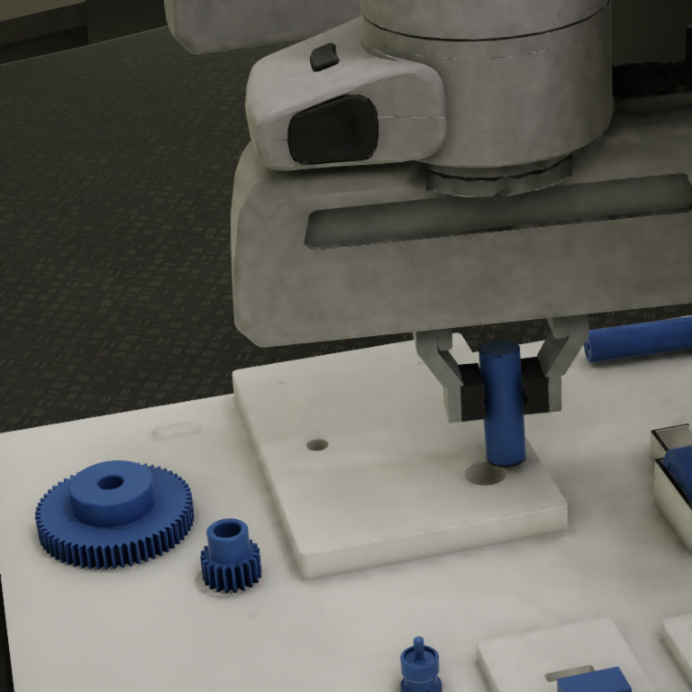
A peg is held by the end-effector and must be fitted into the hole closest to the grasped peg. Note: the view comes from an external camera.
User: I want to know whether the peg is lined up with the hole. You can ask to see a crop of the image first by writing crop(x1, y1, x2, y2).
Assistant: crop(410, 290, 630, 510)
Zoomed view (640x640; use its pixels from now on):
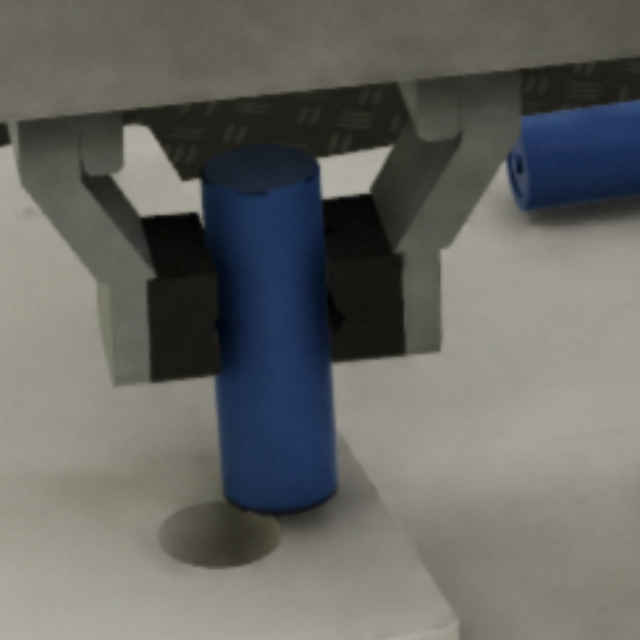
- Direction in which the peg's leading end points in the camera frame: [0.09, 0.91, 0.40]
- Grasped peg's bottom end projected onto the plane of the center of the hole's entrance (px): [280, 499]
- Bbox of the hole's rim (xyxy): [157, 500, 281, 567]
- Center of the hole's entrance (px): [219, 533]
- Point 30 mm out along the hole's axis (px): [212, 343]
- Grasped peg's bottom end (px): [280, 490]
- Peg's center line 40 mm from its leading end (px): [263, 225]

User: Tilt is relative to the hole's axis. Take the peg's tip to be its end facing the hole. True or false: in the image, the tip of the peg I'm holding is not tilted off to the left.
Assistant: True

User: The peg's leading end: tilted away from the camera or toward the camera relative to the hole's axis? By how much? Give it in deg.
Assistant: Toward, 4 degrees
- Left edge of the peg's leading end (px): [222, 493]

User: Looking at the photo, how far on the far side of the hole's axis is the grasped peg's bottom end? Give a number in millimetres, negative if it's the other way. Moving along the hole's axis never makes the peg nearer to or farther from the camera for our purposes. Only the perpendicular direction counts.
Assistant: 8
